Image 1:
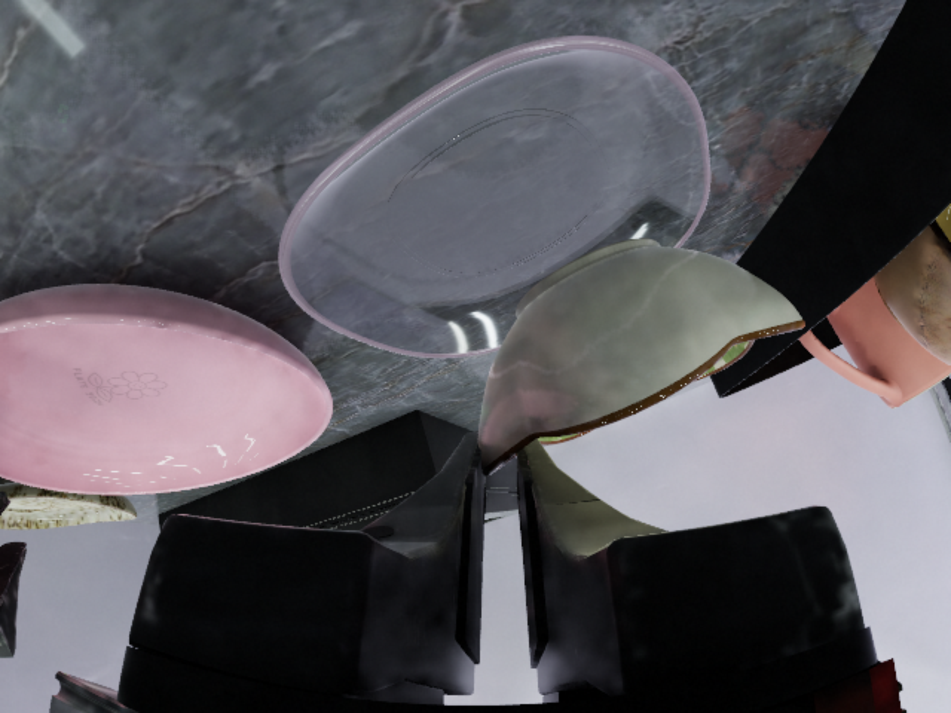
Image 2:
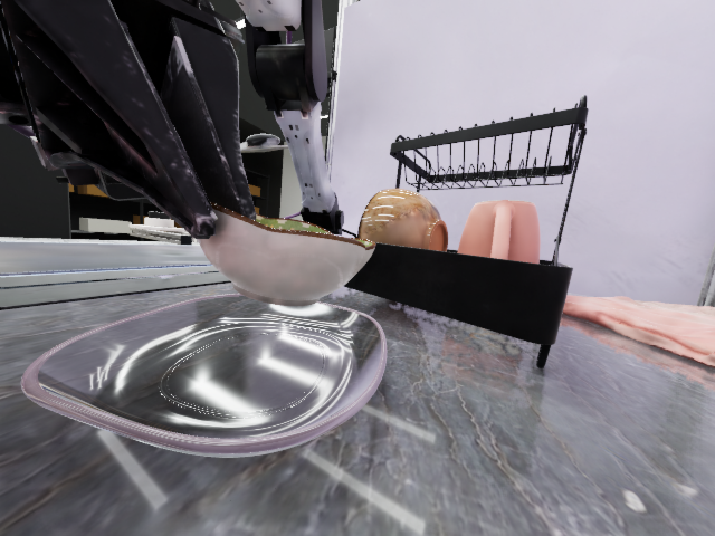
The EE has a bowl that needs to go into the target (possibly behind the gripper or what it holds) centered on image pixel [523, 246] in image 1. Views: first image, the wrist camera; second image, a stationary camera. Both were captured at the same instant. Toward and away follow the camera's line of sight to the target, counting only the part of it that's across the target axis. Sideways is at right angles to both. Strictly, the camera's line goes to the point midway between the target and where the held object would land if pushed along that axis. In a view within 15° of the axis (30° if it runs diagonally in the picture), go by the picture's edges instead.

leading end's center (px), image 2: (278, 290)
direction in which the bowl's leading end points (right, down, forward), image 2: [-0.26, 0.95, 0.15]
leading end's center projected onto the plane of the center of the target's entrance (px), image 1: (563, 231)
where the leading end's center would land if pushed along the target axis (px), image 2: (276, 323)
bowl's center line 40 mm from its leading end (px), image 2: (293, 224)
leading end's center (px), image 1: (588, 281)
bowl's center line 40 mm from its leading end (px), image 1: (644, 399)
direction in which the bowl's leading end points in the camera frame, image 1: [-0.37, -0.90, 0.24]
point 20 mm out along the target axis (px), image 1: (545, 296)
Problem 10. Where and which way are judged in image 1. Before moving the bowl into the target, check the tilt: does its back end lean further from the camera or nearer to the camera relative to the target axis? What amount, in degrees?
further, 9 degrees
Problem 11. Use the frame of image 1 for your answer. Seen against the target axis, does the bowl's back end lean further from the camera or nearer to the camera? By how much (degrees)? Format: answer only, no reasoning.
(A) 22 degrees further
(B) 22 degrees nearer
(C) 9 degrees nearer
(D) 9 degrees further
D
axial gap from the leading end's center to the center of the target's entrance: 21 mm
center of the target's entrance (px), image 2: (258, 330)
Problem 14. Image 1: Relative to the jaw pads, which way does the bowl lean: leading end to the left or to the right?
left
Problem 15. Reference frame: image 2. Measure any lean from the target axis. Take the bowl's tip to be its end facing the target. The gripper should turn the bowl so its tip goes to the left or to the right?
So the tip goes to the right.
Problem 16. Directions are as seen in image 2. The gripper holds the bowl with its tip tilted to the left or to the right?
The tip is tilted to the left.
